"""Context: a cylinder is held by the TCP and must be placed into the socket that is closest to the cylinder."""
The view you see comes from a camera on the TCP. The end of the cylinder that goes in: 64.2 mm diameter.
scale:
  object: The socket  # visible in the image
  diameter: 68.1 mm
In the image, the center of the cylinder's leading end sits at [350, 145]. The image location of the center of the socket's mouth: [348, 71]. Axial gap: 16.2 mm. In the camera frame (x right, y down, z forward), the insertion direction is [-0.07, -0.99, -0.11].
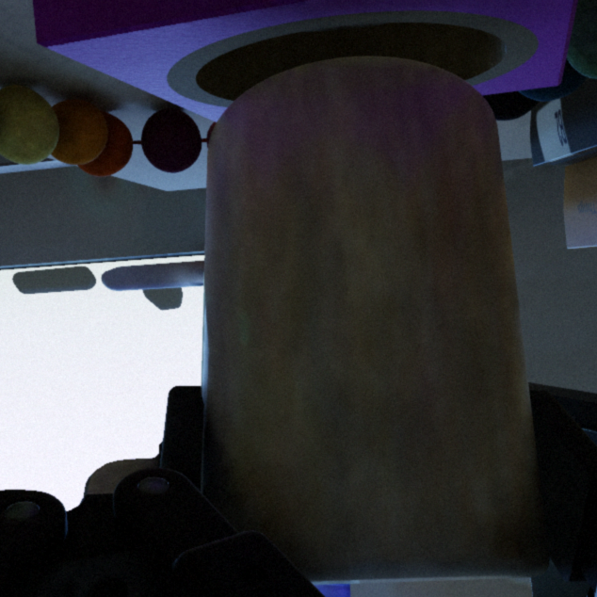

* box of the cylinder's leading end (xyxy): [210, 50, 494, 213]
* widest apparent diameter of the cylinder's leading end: 286 px
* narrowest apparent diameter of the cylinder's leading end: 160 px
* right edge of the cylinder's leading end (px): [495, 133]
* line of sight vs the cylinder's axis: 58°
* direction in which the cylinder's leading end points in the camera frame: [-0.02, -0.95, 0.30]

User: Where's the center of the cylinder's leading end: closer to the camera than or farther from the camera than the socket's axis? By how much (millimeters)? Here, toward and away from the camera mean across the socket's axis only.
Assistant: 0.9 mm closer

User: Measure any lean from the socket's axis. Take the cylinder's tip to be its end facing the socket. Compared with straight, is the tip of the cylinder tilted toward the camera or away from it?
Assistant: The tip is tilted 24° away from the camera.

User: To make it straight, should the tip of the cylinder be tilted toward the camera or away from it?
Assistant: The tip should be tilted 24° toward the camera.
